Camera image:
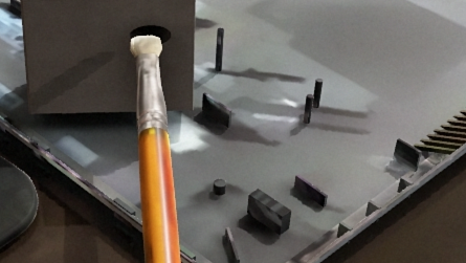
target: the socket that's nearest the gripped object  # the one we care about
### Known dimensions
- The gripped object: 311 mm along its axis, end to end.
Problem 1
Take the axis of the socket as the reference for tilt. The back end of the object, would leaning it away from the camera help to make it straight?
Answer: No
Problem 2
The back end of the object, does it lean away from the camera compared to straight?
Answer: Yes
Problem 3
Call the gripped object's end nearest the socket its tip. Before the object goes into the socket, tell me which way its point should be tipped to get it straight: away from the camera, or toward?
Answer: Away
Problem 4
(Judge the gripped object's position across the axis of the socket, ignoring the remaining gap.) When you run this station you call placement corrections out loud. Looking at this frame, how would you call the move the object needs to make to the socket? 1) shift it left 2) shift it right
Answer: 2
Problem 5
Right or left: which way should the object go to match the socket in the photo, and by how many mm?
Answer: Right, 1.5 mm
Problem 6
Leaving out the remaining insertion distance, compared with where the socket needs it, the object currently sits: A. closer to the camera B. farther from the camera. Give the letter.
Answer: A
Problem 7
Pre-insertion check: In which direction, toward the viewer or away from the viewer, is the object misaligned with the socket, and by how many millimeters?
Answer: Toward the viewer, 1.8 mm
